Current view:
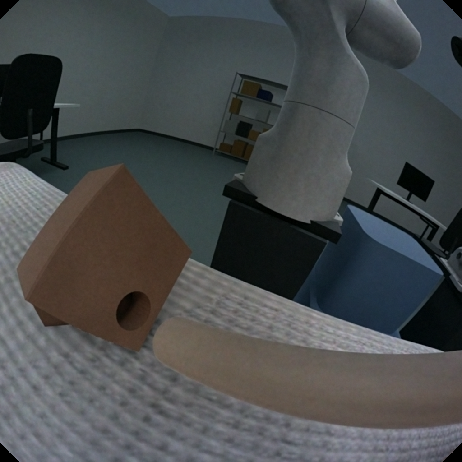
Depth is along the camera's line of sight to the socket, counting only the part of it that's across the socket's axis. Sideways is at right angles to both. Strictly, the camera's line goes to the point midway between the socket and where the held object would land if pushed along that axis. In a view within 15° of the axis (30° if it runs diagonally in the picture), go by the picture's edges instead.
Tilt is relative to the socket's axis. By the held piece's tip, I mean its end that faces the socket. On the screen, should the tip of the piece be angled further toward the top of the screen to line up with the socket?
Yes
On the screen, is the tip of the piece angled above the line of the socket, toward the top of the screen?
No
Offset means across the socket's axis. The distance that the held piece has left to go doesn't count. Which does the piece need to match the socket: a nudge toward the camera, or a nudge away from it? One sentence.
It needs a nudge away from the camera.
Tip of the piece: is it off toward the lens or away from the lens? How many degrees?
Away from the lens, 7°
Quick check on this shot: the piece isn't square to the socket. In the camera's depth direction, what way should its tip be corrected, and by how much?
Toward the camera, 7°
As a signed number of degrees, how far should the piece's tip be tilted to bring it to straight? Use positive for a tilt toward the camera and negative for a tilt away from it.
+7°
